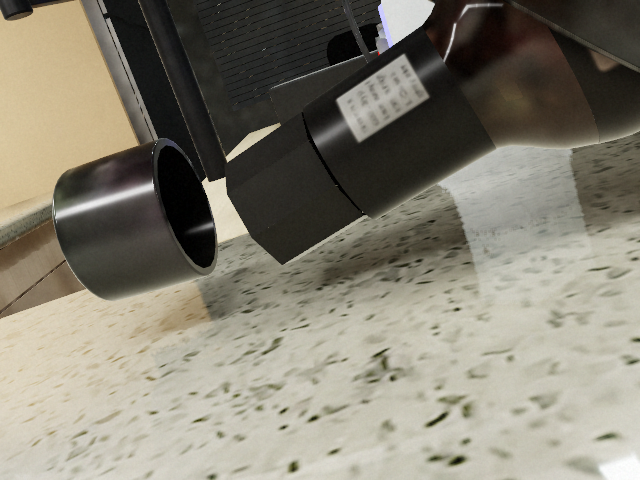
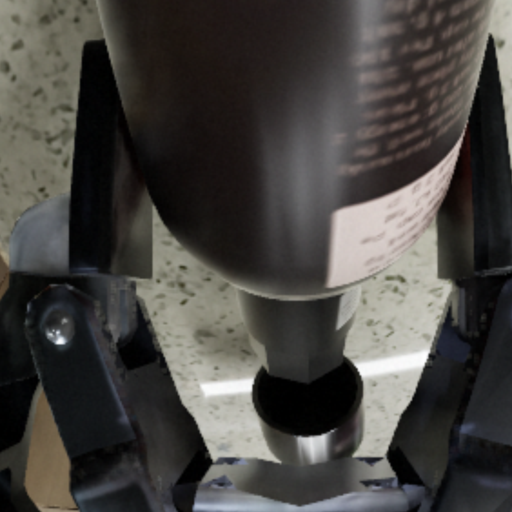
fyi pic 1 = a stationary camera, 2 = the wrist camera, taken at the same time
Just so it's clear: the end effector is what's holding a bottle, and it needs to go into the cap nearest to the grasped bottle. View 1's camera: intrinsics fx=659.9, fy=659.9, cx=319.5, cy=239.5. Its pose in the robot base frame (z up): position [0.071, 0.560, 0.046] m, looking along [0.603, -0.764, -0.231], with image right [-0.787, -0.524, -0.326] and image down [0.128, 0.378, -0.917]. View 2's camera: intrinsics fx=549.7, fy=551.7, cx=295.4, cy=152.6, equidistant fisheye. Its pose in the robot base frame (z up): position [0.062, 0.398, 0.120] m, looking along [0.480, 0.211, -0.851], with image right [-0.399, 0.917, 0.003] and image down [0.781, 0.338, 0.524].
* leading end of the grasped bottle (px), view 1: (261, 213)
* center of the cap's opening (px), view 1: (187, 206)
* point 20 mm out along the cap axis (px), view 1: (268, 182)
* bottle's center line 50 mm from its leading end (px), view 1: (450, 91)
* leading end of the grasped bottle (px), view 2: (300, 337)
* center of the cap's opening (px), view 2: (307, 388)
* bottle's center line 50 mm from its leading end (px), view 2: (297, 237)
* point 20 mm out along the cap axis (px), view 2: (301, 346)
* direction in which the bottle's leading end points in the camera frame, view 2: [0.02, 0.69, 0.73]
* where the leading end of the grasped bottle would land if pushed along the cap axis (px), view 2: (305, 371)
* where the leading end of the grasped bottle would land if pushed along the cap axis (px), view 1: (198, 232)
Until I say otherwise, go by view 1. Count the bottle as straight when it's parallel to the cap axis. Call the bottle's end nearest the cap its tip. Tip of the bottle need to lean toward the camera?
Yes
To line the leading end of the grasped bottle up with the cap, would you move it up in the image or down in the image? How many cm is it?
up, 0.64 cm
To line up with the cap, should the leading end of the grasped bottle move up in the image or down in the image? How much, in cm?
up, 0.64 cm
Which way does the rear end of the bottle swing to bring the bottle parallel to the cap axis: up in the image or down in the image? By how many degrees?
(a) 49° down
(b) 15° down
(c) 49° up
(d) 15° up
b
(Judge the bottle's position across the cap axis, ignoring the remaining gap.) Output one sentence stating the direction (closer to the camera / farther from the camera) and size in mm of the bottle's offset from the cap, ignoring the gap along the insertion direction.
The bottle is 1.6 mm farther from the camera.
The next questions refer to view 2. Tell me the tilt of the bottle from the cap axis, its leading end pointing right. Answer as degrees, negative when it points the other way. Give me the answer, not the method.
-3
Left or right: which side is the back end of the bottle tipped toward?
Right
